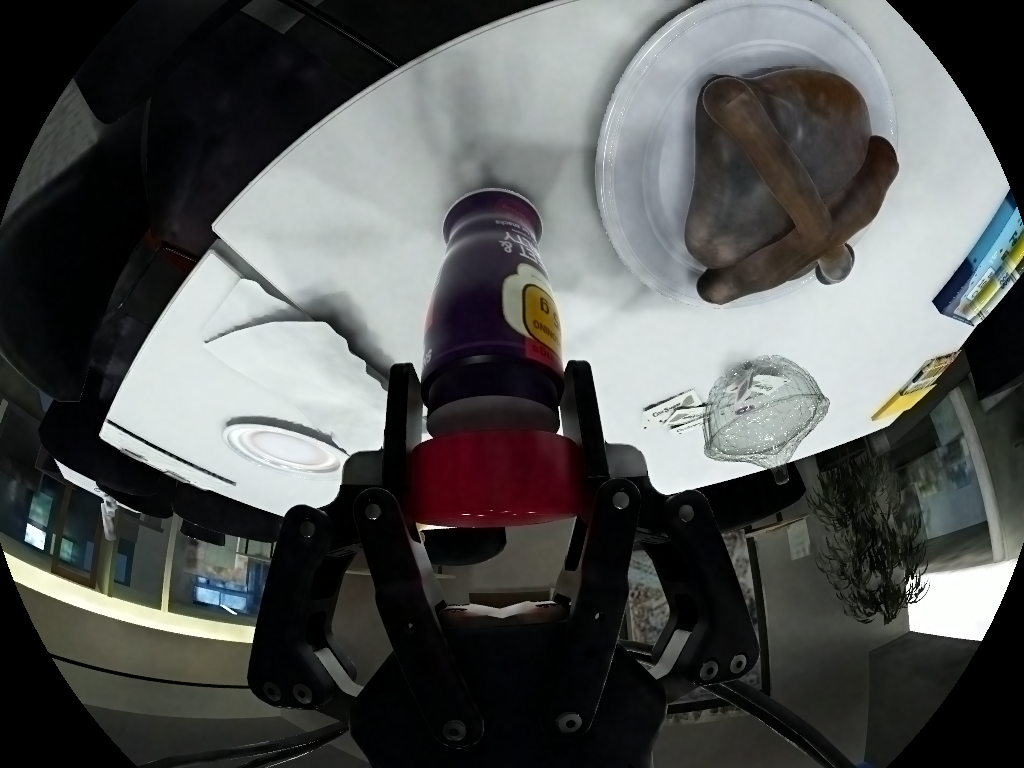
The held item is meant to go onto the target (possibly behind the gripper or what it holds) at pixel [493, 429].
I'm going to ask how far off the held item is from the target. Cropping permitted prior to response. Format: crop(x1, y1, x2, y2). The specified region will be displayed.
crop(350, 320, 640, 610)
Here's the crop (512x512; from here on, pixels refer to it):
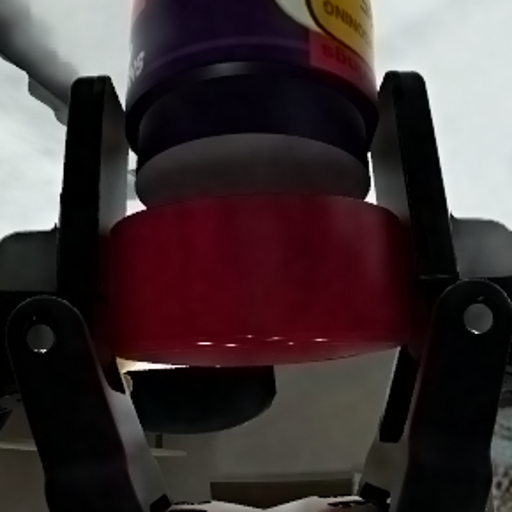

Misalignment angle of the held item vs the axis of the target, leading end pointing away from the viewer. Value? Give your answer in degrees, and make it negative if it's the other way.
-7

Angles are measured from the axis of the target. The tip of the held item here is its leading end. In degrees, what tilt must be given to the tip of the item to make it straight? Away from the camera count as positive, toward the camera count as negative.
+7°

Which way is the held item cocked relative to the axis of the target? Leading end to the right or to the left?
Left

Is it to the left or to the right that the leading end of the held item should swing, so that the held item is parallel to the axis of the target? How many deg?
2° right

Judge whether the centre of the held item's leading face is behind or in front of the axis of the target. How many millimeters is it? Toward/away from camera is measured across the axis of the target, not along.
1 mm behind

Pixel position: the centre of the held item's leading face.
[255, 237]

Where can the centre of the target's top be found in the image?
[252, 193]

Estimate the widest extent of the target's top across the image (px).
234

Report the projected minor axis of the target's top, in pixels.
102

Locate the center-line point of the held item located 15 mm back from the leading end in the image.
[259, 323]

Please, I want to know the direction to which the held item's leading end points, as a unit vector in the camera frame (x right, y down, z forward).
[-0.06, -0.91, 0.42]

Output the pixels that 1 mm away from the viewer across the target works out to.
2.4

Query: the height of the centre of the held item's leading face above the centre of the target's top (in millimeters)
8

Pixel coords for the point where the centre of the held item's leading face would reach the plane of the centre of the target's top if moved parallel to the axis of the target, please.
[254, 194]

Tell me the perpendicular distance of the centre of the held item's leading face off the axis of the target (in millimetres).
1
